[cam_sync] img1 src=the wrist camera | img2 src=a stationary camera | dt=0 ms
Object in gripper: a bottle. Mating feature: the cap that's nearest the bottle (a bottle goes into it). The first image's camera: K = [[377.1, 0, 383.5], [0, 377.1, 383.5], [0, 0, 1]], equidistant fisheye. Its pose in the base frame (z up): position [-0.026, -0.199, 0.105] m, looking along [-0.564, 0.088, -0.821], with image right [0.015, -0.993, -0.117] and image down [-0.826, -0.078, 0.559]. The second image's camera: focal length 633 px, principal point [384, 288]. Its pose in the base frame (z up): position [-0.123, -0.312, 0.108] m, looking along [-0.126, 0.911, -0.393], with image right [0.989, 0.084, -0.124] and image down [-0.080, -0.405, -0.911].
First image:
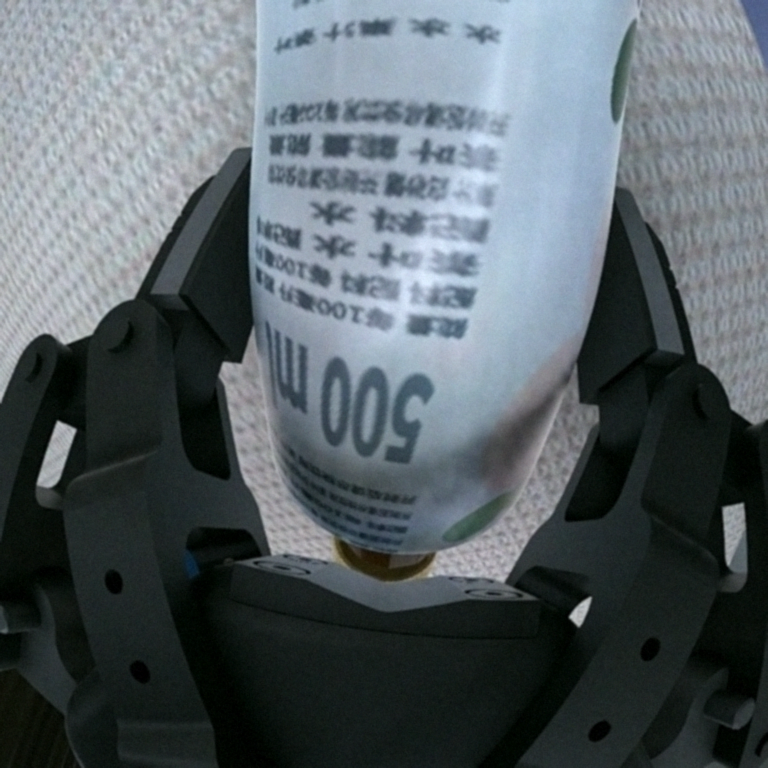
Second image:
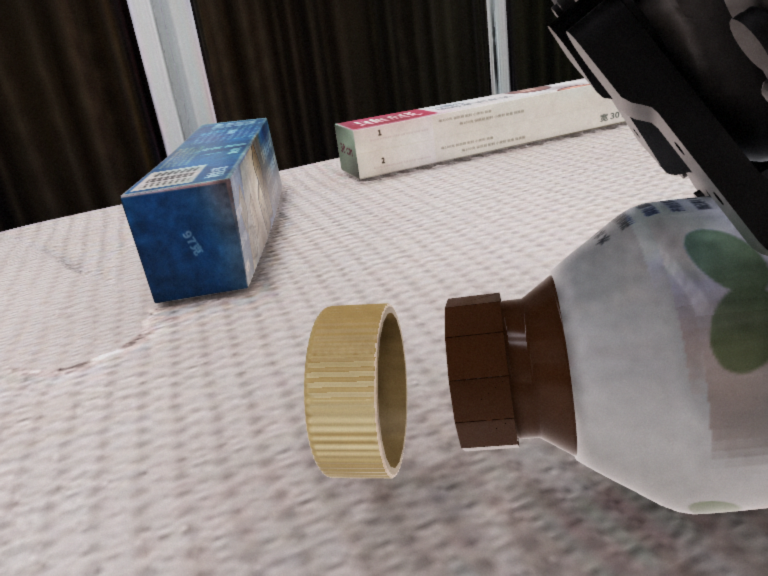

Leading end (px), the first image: [391, 522]
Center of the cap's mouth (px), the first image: [386, 535]
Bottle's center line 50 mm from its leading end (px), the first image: [407, 405]
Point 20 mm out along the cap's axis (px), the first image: [392, 501]
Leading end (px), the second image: [456, 374]
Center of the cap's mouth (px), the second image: [393, 389]
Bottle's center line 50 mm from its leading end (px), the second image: [706, 349]
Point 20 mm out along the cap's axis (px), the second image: [484, 387]
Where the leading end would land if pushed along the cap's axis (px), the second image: [391, 375]
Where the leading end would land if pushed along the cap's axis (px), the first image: [387, 544]
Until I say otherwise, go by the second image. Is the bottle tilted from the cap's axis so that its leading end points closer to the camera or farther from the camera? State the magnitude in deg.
Farther, 1°
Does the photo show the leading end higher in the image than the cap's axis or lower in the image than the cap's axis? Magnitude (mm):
Higher, 2.9 mm
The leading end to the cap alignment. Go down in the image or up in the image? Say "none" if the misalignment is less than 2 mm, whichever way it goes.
Down
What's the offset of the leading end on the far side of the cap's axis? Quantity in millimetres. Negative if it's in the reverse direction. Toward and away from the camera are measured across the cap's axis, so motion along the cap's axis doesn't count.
-2.6
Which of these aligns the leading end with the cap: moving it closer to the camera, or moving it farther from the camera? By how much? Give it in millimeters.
Farther, 2.6 mm
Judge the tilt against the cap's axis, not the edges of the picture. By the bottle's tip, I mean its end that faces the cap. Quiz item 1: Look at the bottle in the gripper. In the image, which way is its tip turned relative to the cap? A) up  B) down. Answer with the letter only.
B
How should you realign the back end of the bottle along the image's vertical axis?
Tilt it down
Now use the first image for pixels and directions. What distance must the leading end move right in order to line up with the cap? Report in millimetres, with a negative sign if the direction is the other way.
-0.8
